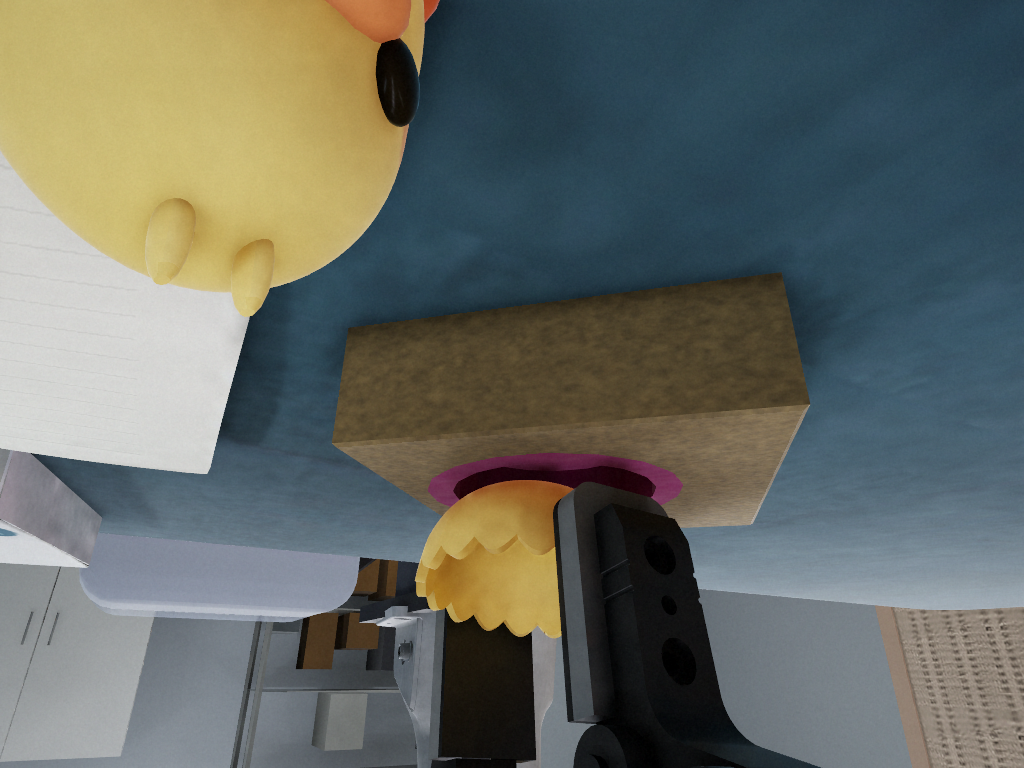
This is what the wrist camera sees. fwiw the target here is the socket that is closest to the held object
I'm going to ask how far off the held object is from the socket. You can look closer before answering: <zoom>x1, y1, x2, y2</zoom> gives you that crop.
<zoom>350, 338, 780, 768</zoom>
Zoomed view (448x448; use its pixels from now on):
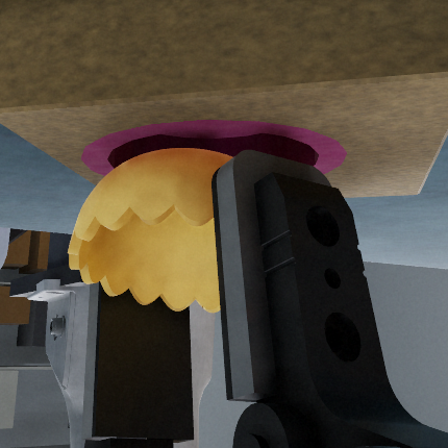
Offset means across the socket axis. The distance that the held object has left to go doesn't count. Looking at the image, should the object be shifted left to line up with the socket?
No
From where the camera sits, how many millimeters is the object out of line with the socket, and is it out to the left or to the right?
4.6 mm, to the left
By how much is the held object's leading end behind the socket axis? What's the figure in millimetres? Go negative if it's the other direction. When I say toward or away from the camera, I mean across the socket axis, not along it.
-0.3
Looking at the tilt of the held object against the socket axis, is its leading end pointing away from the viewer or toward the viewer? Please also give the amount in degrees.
Away, 15 deg
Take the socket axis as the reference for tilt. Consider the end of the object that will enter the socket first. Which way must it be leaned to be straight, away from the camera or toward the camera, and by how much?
Toward the camera, 15°
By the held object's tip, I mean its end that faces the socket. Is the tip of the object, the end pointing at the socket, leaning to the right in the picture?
Yes
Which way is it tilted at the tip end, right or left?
right
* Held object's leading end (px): (191, 178)
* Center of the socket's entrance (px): (212, 162)
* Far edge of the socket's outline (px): (211, 186)
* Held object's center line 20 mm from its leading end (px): (185, 270)
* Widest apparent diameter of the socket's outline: 209 px
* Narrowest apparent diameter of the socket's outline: 56 px
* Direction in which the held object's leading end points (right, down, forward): [0.08, -0.76, 0.65]
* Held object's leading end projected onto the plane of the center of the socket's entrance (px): (191, 161)
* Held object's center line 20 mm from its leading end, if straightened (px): (191, 277)
